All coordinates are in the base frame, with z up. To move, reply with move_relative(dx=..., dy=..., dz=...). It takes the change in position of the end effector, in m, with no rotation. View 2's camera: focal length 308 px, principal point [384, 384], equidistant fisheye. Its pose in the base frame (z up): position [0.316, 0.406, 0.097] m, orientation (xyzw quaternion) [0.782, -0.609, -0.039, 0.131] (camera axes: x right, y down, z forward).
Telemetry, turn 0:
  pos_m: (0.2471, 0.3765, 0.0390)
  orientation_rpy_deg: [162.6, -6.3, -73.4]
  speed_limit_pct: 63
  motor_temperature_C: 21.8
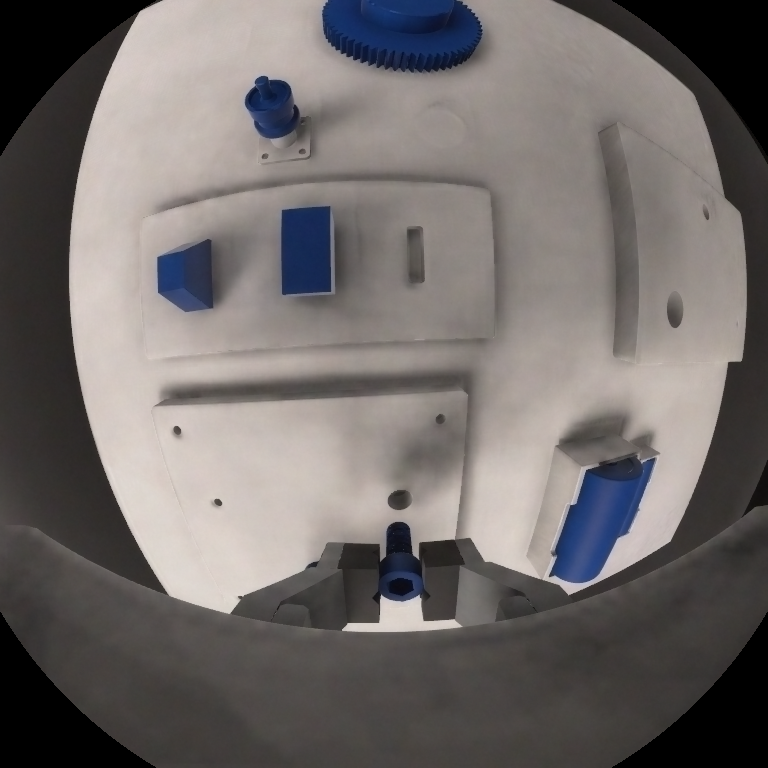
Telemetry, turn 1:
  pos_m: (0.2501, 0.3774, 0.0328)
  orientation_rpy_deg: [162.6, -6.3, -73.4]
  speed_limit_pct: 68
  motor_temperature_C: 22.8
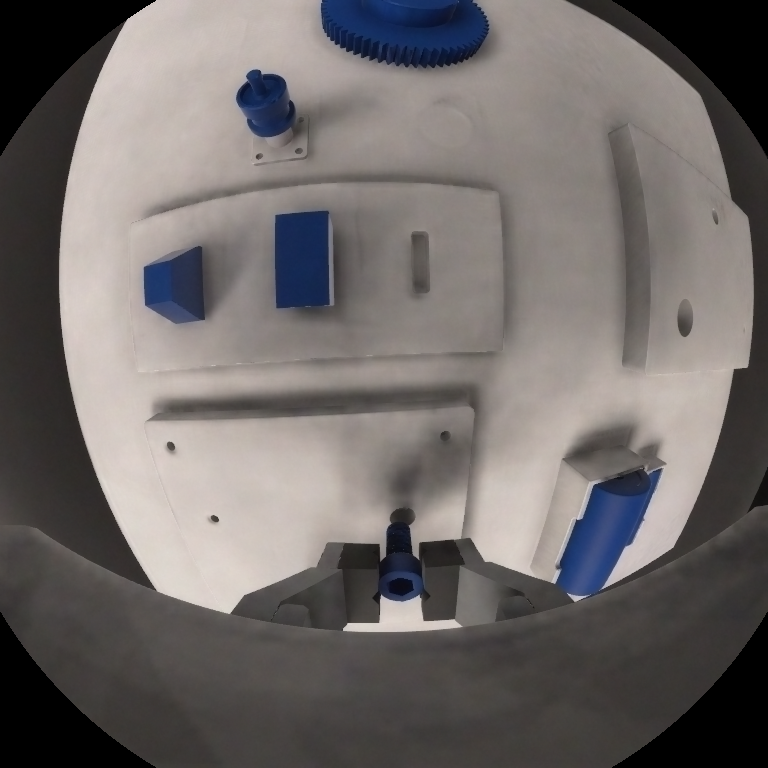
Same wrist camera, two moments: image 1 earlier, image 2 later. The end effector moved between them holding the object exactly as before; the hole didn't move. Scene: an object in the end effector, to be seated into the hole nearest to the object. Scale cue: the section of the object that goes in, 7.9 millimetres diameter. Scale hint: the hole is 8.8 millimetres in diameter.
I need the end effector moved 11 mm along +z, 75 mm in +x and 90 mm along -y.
move_relative(dx=0.0750, dy=-0.0900, dz=0.0110)
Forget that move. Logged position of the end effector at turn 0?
(0.2471, 0.3765, 0.0390)
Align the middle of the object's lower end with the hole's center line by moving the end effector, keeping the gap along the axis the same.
move_relative(dx=0.0029, dy=-0.0014, dz=0.0000)
